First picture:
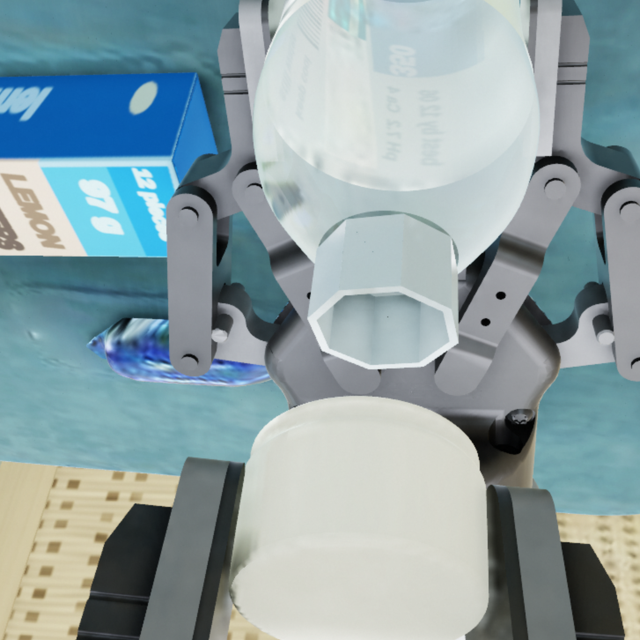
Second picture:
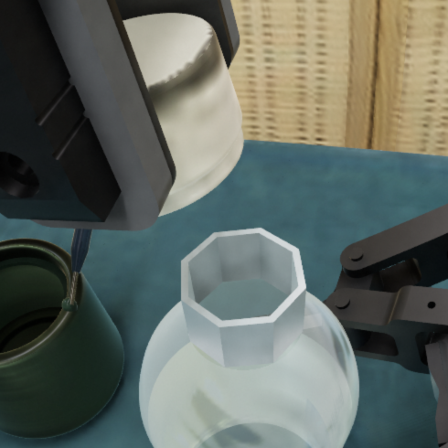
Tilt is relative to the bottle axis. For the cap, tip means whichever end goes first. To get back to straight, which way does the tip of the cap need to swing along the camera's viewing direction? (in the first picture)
Toward the camera
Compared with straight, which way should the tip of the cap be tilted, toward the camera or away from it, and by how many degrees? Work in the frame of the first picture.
Toward the camera, 8°
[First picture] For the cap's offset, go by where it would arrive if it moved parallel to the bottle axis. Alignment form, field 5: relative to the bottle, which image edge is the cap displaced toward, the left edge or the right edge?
Left edge
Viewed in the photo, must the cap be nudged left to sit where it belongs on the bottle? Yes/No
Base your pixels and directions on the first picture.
No
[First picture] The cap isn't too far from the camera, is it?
No, it isn't.
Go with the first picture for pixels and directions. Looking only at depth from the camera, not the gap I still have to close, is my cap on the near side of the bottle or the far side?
It's on the near side.
